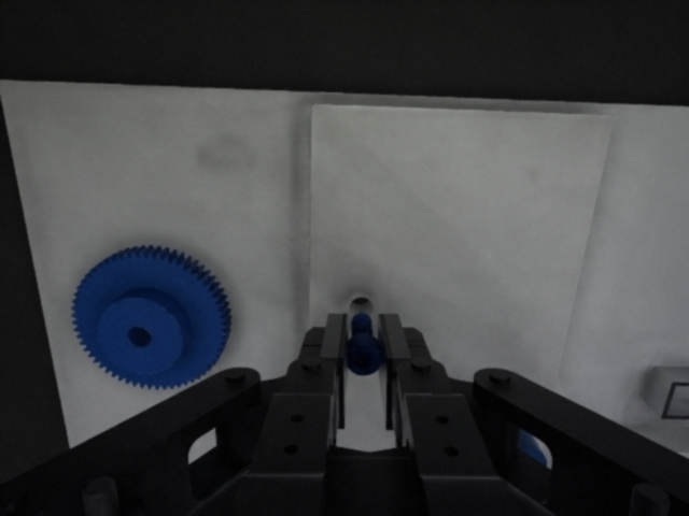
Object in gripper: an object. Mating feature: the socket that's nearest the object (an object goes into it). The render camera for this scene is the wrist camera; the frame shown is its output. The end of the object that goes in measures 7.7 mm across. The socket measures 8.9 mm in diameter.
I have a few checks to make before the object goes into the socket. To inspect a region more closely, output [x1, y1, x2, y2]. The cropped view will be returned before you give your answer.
[310, 280, 420, 390]
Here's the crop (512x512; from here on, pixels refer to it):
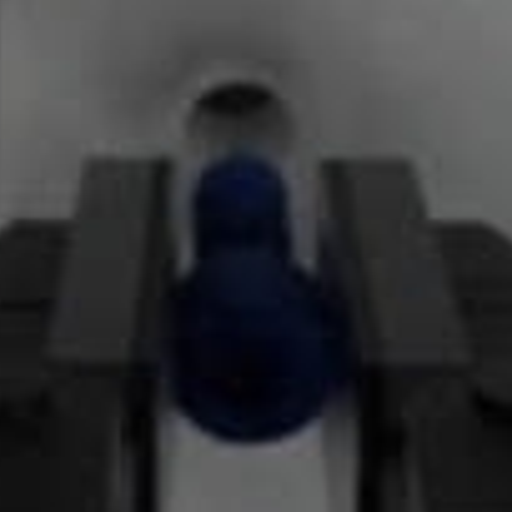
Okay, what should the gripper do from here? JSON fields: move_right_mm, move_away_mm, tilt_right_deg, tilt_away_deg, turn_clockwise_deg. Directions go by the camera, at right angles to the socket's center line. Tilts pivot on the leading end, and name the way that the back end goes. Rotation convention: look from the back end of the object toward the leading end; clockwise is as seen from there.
{"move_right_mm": 0.5, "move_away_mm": -3.6, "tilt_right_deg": 1, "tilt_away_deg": -2, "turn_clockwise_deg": 0}
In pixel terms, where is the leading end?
[239, 195]
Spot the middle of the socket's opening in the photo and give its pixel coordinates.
[238, 133]
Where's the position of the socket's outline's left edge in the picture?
[185, 139]
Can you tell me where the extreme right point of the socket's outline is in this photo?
[292, 127]
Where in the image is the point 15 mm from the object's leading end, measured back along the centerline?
[245, 290]
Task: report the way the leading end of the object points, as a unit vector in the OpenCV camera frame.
[0.00, -0.35, 0.94]
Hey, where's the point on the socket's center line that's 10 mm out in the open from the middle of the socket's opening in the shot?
[244, 187]
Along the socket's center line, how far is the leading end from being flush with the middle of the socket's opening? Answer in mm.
4.3 mm
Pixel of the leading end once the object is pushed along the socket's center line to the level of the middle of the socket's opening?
[236, 172]
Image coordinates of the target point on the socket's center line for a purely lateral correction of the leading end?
[241, 155]
